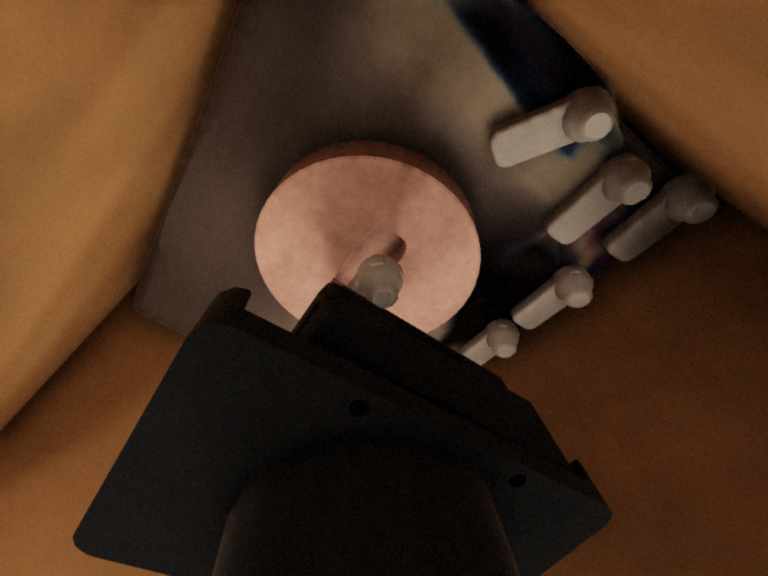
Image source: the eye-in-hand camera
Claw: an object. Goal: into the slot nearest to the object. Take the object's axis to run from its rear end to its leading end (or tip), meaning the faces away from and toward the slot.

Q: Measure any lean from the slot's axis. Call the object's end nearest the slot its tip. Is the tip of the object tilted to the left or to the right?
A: The tip is tilted to the left.
